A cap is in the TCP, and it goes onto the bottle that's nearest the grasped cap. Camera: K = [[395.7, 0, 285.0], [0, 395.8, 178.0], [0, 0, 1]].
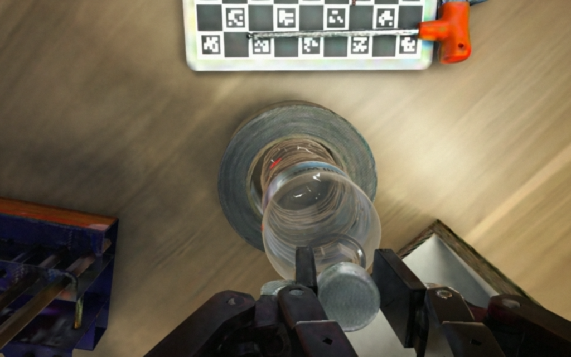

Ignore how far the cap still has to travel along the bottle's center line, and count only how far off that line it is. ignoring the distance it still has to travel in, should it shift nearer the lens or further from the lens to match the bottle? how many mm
nearer the lens, 6.2 mm

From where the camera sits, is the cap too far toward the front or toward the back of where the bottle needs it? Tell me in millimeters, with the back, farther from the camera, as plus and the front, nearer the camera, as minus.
+6.2 mm

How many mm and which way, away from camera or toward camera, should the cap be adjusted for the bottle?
6.2 mm toward the camera.
